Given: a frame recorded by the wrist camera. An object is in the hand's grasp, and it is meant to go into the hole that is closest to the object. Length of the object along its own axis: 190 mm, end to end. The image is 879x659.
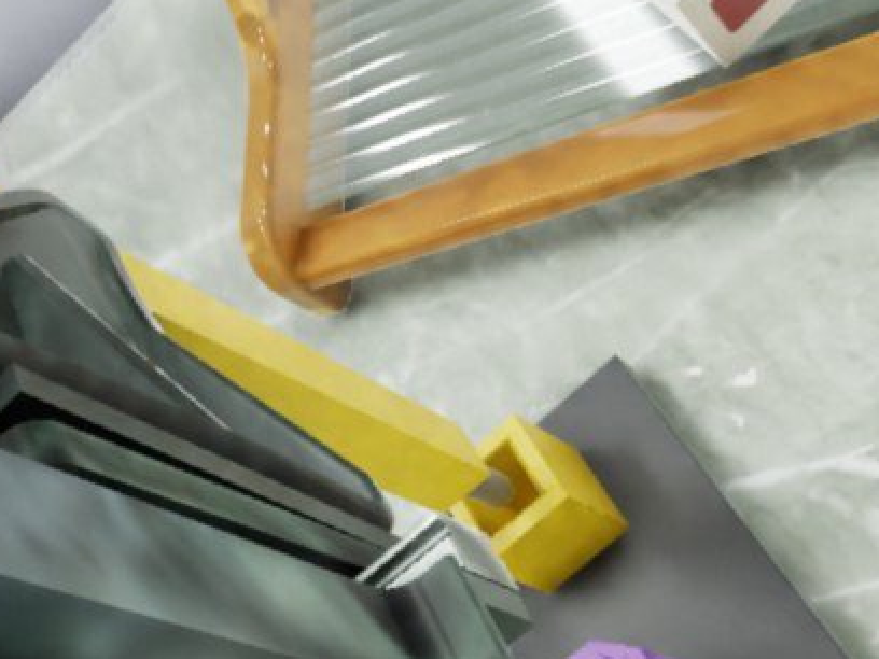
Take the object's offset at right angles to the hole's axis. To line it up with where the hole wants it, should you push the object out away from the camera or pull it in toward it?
Push out

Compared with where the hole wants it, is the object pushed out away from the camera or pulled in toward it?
Pulled in

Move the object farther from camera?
Yes

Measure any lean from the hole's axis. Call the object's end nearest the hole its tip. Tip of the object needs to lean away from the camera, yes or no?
No

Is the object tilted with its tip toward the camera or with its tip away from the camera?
It's tilted 2.3° with its tip away from the camera.

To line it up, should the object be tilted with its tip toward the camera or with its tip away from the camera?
Tilt it 2.3° with its tip toward the camera.
